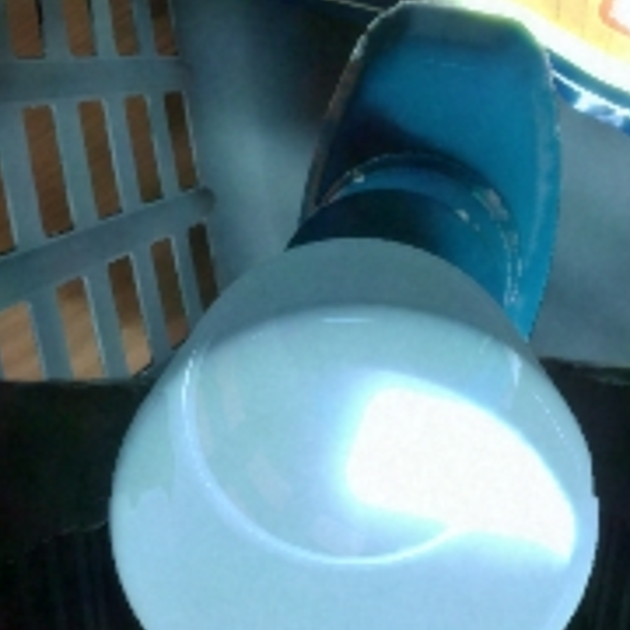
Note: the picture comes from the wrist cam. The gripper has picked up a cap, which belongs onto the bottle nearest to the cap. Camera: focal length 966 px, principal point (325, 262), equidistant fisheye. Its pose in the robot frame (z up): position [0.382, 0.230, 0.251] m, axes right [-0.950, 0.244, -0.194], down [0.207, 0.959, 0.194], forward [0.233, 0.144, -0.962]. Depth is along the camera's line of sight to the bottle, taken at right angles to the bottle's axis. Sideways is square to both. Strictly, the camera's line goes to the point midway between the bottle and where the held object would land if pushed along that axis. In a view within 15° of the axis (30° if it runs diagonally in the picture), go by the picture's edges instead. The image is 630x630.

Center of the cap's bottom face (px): (355, 414)
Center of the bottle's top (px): (385, 307)
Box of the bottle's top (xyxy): [272, 191, 503, 417]
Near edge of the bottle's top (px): (438, 202)
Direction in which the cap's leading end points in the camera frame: [0.03, -0.19, 0.98]
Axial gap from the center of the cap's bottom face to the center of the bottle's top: 19 mm
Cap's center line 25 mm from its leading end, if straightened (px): (294, 539)
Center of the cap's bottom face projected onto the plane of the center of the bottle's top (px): (384, 354)

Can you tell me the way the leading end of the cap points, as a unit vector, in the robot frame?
[0.16, -0.03, -0.99]

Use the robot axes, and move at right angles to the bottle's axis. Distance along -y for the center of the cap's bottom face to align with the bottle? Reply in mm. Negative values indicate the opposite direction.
5

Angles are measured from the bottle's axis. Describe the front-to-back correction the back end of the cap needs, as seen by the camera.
Leaning away from the camera

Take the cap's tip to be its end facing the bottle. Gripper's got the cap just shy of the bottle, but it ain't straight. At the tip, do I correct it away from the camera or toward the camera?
Toward

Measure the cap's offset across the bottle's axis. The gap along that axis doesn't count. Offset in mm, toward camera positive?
-5 mm

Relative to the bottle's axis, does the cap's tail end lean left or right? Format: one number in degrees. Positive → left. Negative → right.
-8

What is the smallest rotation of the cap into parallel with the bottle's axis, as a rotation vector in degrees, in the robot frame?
[2, 9, 0]

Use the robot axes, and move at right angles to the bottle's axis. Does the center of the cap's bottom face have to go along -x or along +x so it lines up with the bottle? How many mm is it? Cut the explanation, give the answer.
-x, 1 mm
